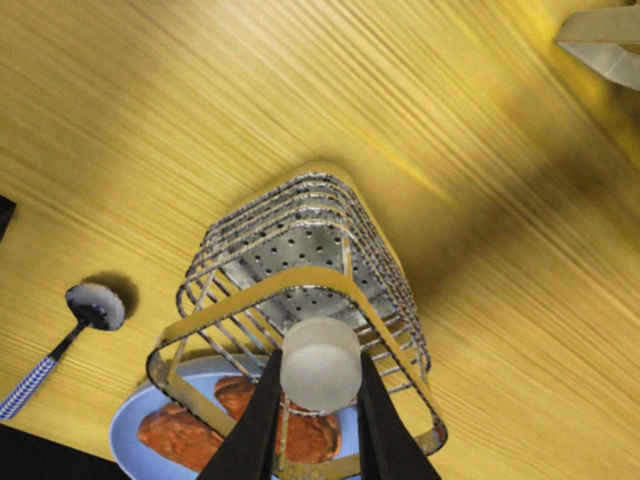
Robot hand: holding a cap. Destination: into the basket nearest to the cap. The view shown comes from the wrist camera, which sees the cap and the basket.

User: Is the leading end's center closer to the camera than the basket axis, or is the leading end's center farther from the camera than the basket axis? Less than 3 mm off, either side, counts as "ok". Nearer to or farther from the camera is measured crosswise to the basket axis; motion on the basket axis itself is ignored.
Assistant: ok
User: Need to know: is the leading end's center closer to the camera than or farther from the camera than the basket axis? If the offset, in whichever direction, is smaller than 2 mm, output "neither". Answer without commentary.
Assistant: neither
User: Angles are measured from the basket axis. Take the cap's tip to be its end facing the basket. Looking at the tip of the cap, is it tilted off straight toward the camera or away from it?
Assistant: Away
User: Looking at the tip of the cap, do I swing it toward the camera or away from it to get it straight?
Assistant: Toward
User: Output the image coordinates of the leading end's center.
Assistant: [320, 349]
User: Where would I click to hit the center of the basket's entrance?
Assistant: [311, 339]
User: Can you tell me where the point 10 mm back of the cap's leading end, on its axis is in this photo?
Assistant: [320, 366]
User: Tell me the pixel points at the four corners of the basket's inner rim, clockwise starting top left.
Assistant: [162, 297], [330, 211], [438, 376], [298, 423]
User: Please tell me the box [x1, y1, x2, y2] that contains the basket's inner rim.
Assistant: [162, 211, 438, 423]
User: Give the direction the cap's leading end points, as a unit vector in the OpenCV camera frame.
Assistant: [0.00, -0.35, 0.94]
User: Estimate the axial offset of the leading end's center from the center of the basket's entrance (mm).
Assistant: 6.2
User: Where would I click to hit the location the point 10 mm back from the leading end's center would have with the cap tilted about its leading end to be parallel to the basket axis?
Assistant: [320, 370]
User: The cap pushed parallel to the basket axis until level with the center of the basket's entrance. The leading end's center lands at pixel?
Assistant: [321, 337]
